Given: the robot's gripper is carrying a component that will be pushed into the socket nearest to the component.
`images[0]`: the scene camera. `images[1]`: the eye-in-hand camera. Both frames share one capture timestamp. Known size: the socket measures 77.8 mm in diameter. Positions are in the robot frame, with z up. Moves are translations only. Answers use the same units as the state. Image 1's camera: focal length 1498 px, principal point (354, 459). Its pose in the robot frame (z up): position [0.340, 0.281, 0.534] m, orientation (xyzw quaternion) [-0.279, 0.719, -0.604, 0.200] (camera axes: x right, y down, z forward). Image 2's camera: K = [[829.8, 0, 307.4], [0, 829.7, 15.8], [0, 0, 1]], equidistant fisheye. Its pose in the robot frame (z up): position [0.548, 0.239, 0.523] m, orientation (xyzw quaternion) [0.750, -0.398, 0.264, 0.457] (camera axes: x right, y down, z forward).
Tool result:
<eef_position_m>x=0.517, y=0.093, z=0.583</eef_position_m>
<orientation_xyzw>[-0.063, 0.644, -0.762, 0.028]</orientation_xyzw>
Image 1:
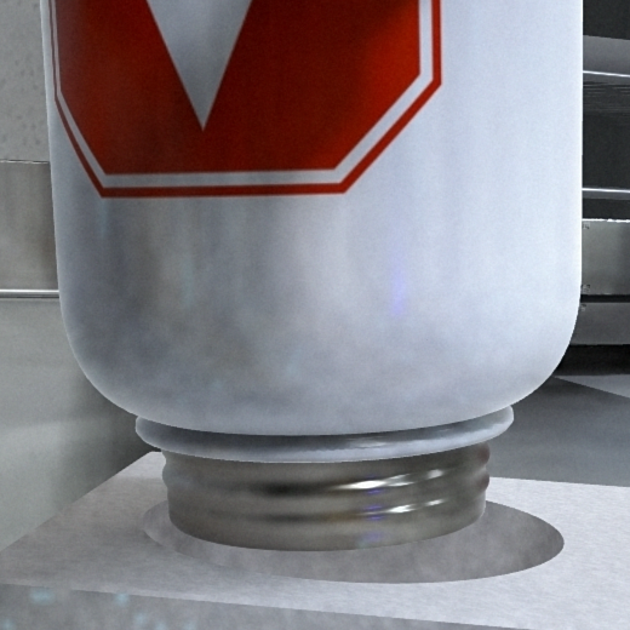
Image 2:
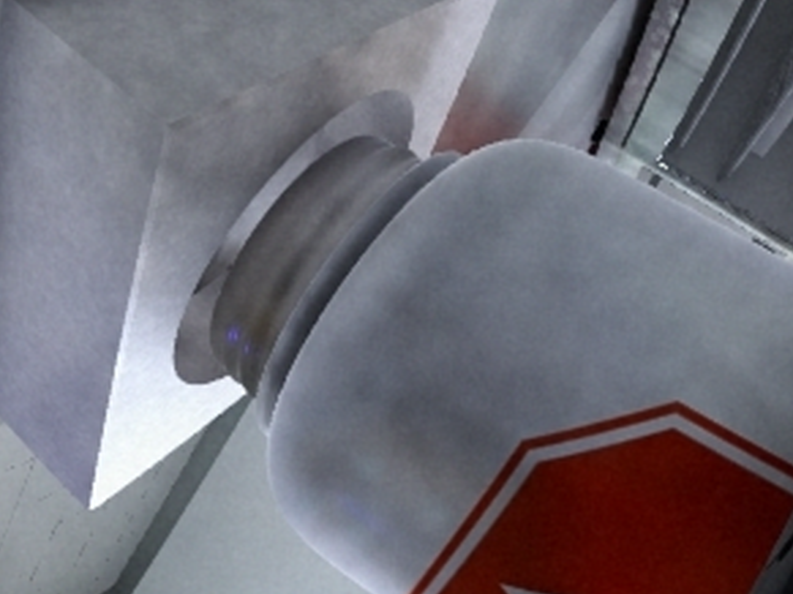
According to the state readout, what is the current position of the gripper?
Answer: x=0.517, y=0.093, z=0.583
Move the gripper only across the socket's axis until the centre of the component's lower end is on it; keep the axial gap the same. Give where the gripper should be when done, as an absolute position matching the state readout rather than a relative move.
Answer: x=0.517, y=0.086, z=0.583
